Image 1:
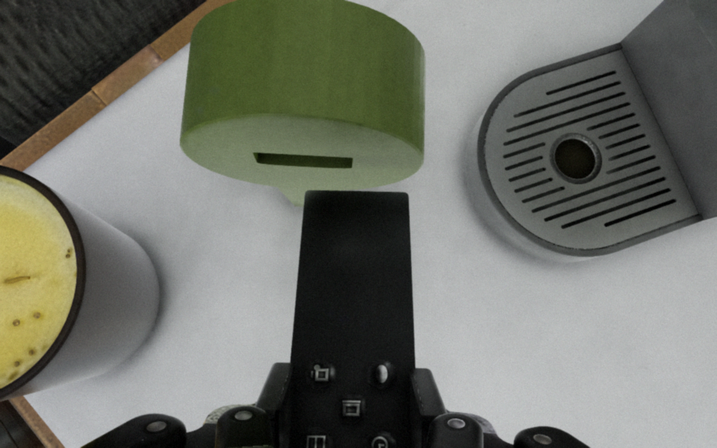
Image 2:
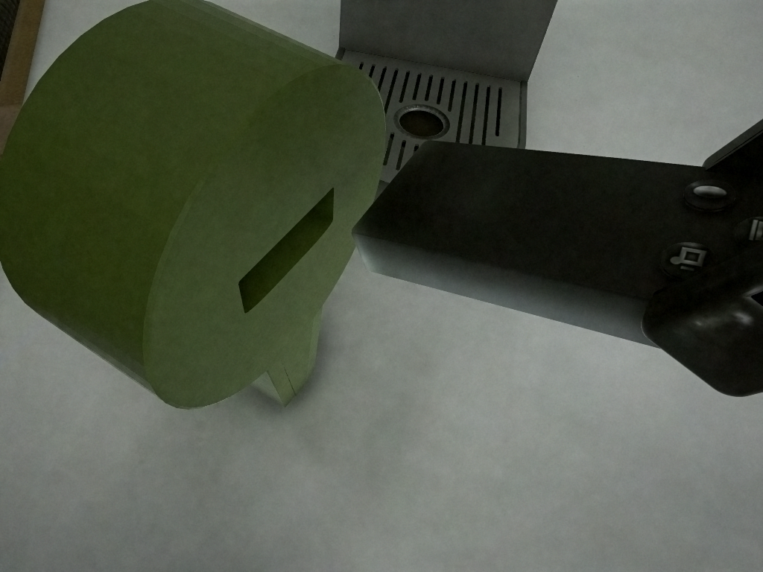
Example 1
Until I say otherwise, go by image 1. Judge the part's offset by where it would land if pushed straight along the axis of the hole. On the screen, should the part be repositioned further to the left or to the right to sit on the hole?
It should be repositioned further to the left.

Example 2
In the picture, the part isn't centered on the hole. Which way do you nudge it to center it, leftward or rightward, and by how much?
Leftward, 21.6 mm

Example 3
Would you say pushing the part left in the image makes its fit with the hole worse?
No

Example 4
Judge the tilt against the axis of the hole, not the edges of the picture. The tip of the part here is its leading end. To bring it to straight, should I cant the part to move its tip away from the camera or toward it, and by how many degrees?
Tip toward the camera, 21°

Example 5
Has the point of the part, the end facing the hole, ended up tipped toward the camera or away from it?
Away from it

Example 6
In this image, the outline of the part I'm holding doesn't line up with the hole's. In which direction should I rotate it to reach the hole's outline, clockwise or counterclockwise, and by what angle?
Clockwise, 3°.

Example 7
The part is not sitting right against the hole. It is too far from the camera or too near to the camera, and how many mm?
Too near to the camera, by 10.7 mm.

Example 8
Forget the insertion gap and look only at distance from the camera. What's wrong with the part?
Too close to the camera.

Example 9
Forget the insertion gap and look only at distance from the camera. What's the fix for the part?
Move it away from the camera.
